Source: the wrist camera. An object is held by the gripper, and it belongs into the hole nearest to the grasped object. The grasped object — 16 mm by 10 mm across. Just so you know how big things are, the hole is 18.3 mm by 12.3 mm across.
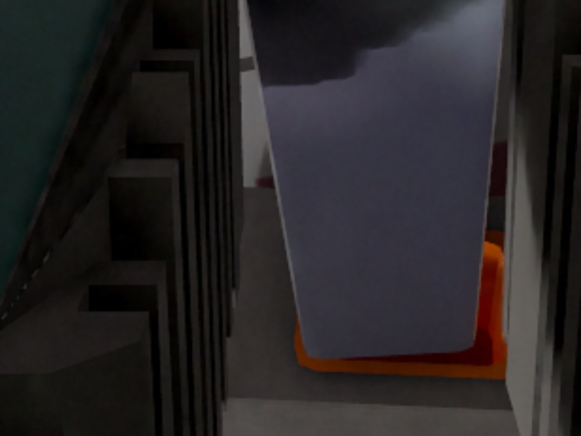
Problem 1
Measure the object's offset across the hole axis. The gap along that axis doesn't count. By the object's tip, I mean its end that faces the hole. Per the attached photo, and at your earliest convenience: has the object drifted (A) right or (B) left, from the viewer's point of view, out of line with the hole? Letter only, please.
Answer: B
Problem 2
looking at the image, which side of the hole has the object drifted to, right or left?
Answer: left
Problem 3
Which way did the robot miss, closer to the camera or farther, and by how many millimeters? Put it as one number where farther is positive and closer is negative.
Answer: -2.0 mm
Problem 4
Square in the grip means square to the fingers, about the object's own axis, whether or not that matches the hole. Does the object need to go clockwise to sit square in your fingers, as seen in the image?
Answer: Yes
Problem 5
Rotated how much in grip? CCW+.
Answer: +3°
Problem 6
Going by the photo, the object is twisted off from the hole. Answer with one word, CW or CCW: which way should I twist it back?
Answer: CW
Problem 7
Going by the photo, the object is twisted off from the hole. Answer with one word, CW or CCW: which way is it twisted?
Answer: CCW
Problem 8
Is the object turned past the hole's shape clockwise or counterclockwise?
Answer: counterclockwise
